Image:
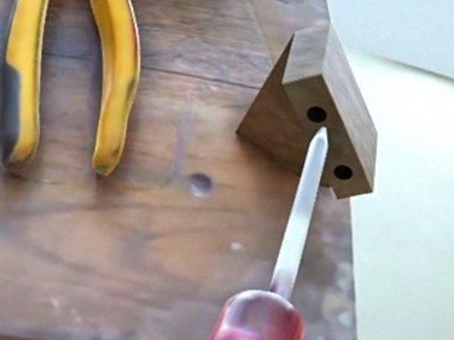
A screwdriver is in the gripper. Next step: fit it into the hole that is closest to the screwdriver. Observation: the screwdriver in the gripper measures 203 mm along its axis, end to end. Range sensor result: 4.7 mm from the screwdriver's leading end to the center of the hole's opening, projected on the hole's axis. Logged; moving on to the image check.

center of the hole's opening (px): (316, 114)
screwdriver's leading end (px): (323, 129)
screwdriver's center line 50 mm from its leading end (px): (299, 209)
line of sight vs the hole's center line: 34°
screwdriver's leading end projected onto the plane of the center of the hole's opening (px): (324, 121)
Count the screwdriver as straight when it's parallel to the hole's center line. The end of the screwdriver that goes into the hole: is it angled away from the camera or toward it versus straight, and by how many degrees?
Away from the camera, 7°
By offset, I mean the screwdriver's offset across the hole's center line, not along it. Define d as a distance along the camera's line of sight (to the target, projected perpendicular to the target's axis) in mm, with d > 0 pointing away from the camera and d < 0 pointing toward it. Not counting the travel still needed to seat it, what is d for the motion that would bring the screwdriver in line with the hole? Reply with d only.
-2
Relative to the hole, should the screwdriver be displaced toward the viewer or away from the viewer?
Toward the viewer
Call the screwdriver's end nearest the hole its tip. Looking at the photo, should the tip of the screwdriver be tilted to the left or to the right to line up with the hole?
To the left.
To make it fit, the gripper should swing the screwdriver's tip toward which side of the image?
Left
